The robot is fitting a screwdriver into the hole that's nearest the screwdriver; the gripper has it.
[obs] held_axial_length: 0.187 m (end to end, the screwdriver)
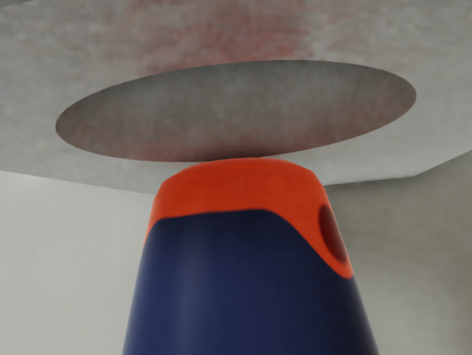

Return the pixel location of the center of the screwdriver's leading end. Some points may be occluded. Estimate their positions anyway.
[236, 167]
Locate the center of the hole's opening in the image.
[235, 131]
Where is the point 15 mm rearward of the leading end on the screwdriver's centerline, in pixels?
[242, 265]
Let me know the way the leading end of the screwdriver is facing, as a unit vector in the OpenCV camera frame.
[-0.06, -0.91, 0.42]
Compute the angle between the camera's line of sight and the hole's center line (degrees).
74.9
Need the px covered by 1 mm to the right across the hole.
7.7
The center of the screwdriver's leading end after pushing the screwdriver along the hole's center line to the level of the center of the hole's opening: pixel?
[235, 155]
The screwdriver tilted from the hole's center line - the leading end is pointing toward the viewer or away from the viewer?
away
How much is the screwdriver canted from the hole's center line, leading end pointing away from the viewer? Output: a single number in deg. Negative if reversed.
4.0
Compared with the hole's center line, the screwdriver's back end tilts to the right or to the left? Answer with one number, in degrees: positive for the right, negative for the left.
-1.1
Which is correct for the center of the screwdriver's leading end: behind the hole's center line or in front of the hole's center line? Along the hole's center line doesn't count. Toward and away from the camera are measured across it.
behind
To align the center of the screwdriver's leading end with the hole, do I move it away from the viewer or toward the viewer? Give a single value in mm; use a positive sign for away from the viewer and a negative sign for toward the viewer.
-15.7
